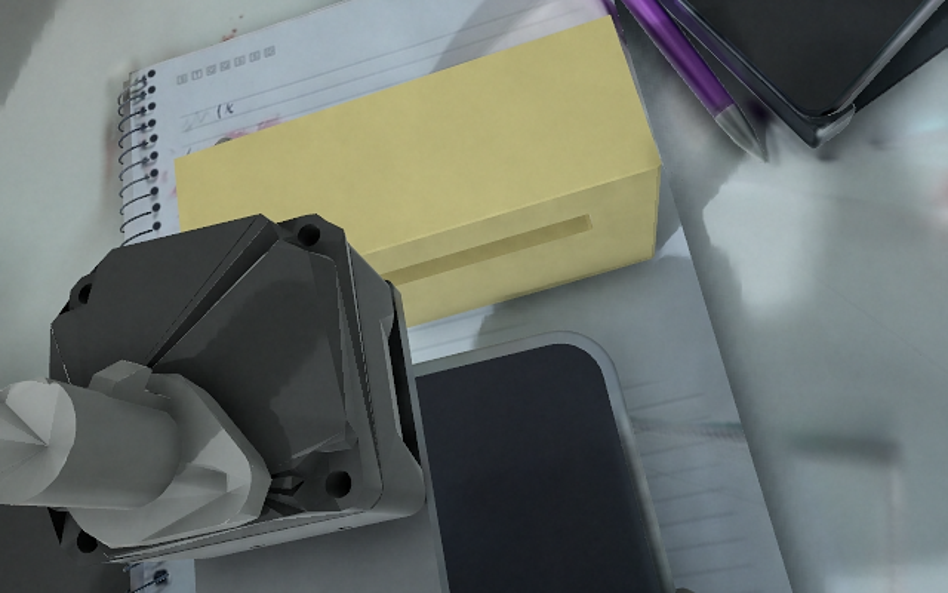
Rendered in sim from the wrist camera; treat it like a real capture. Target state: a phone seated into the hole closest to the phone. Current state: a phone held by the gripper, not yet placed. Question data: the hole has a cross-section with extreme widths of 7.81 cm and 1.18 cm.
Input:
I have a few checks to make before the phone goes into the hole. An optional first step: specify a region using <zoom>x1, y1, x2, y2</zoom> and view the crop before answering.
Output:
<zoom>200, 103, 690, 593</zoom>
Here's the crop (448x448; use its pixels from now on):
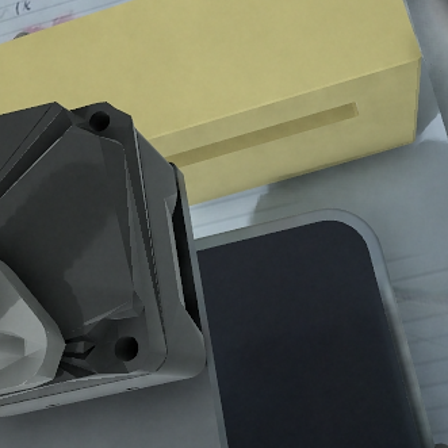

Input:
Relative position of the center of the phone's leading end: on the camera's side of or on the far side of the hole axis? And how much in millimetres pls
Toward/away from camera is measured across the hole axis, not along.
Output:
camera's side, 1 mm

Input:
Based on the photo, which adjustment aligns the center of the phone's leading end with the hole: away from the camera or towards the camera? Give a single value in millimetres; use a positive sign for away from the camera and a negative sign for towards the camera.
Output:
1

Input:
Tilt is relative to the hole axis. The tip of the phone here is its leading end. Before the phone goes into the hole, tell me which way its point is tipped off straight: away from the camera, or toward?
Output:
Toward

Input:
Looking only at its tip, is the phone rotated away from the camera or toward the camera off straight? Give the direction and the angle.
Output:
Toward the camera, 4°

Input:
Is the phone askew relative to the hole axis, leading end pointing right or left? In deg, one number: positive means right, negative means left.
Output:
1

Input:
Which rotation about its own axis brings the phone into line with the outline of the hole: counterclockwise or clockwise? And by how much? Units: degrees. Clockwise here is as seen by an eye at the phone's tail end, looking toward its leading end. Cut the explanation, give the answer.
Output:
counterclockwise, 1°

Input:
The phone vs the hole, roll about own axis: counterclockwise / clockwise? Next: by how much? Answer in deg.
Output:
clockwise, 1°

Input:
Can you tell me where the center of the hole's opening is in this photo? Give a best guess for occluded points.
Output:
[235, 144]

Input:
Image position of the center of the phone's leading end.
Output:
[239, 230]

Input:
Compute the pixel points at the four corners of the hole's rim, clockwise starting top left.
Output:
[110, 172], [357, 101], [359, 115], [125, 183]

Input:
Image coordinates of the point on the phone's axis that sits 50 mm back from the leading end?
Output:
[276, 406]

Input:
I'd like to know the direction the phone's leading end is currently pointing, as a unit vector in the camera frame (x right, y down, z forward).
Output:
[-0.21, -0.94, 0.26]

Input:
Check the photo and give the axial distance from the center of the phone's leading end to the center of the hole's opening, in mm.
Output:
27 mm

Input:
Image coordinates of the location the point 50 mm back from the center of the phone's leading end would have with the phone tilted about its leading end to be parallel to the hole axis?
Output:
[277, 407]

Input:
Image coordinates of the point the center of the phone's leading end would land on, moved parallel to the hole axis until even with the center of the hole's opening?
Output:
[220, 146]
